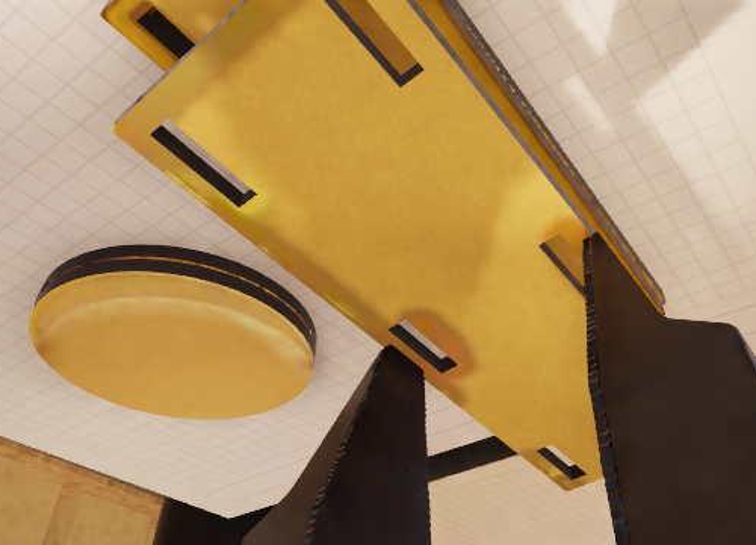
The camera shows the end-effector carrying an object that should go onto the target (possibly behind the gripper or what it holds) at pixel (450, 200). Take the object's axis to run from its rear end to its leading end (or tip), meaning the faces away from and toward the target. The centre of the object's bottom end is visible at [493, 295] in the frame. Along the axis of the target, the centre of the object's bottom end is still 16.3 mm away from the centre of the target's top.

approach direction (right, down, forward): [-0.02, -0.77, 0.64]
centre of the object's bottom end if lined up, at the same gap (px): [453, 279]
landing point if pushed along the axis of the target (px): [485, 217]
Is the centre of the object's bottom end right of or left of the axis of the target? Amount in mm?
right, 6 mm
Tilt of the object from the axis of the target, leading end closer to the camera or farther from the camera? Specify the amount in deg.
farther, 8 degrees
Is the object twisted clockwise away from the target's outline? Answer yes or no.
No
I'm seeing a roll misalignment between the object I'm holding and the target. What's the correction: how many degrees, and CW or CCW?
3° CW
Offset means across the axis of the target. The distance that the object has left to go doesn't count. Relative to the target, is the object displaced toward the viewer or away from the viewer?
Away from the viewer
